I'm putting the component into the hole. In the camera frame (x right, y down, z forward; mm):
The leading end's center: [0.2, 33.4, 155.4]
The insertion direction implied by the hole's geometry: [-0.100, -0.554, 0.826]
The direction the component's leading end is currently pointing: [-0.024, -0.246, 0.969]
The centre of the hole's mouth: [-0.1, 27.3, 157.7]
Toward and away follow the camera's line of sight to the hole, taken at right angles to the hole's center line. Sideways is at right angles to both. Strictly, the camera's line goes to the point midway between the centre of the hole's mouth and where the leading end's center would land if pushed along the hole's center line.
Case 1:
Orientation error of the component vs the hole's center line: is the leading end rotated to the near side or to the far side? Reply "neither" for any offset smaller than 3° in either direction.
far side
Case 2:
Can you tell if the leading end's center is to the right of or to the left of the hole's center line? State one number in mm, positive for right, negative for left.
-1
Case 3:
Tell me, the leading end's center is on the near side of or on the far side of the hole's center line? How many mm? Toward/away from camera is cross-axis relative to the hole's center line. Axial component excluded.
far side, 4 mm
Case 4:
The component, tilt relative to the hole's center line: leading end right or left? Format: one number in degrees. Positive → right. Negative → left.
+2.1
